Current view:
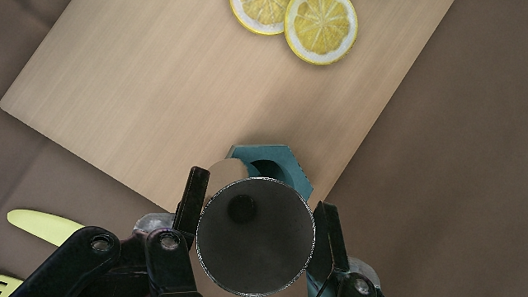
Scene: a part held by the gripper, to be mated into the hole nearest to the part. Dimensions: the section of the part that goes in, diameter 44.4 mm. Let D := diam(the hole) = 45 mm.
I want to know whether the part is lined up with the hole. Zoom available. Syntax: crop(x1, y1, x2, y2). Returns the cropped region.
crop(80, 47, 330, 297)
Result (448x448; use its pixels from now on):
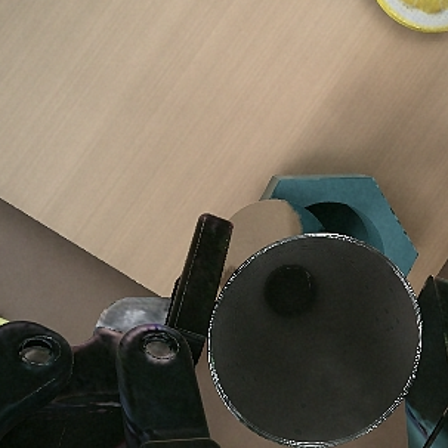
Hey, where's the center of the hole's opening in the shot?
(328, 259)
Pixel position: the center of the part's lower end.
(273, 258)
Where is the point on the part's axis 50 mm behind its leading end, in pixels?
(286, 283)
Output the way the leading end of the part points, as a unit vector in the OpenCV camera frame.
[-0.16, -0.05, 0.99]
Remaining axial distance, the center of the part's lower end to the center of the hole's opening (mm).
Unclear when looking along the axis: about 1 to 31 mm. A look from the side would settle it.
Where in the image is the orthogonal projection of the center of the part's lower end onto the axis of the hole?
(332, 262)
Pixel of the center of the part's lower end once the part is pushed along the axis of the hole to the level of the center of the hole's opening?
(271, 254)
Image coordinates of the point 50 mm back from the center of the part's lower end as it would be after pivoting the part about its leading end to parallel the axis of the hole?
(287, 283)
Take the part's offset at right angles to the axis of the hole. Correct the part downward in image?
Yes
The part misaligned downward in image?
No
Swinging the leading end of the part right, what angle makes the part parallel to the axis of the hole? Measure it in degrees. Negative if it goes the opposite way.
0
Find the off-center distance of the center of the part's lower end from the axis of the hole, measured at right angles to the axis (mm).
23 mm
